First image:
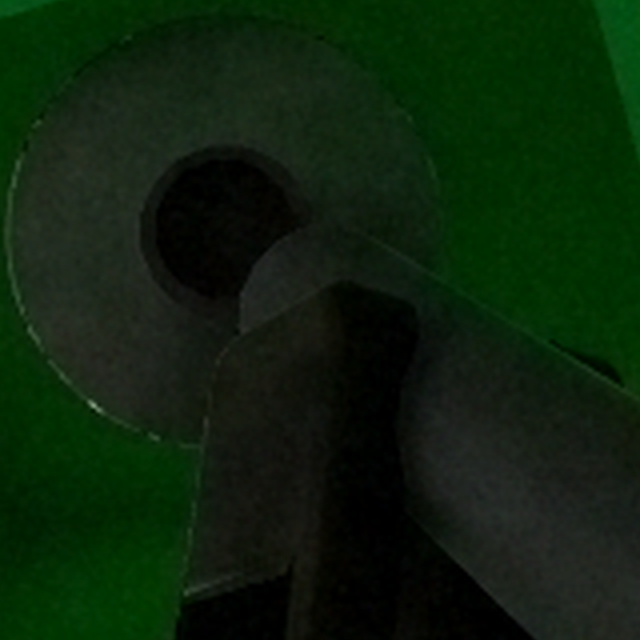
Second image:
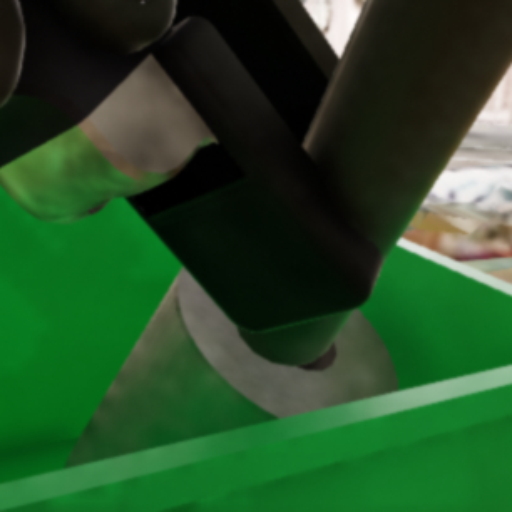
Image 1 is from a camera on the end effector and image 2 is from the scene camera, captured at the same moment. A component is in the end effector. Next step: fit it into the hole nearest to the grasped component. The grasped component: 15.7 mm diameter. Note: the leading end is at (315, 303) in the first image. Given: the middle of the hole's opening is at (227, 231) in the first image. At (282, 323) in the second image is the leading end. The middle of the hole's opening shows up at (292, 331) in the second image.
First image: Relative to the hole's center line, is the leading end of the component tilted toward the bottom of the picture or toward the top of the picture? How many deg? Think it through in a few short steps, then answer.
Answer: Leading end at (315, 303)
50 mm back along its center line: (618, 538)
If it were straight, that would be at (375, 355)
The difference has a component of 195.9 px toward the bottom of the picture
At about 17.01 px/mm, that's 195.9 / 17.01 = 11.5 mm
Its rear end leans asin(11.5 / 50) = 13° that way, so its leading end points toward the top of the picture
=> 13° up
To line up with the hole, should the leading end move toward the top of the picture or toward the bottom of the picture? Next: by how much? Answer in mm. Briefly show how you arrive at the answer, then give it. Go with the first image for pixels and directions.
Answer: Leading end at (315, 303), hole at (227, 231)
Gap along the axis ≈ 6.7 mm
Pushed straight in, it lands at (310, 299)
Its miss has a component of 67.6 px toward the bottom of the picture
Scale that way ≈ 10.37 px/mm
Offset = 67.6 / 10.37 = 6.5 mm
=> 6.5 mm up
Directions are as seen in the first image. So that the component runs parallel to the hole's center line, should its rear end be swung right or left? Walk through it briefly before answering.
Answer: Leading end at (315, 303)
50 mm back along its center line: (618, 538)
If it were straight, that would be at (375, 355)
The difference has a component of 255.3 px right
At about 16.78 px/mm, that's 255.3 / 16.78 = 15.2 mm
Its rear end leans asin(15.2 / 50) = 18° that way, so its leading end points left
=> left
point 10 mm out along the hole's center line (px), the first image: (228, 233)
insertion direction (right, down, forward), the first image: [-0.07, 0.01, 1.00]
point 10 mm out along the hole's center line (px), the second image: (323, 288)
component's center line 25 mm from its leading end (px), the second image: (335, 222)
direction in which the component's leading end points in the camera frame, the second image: [-0.31, 0.65, 0.70]
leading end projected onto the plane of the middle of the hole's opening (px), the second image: (261, 353)
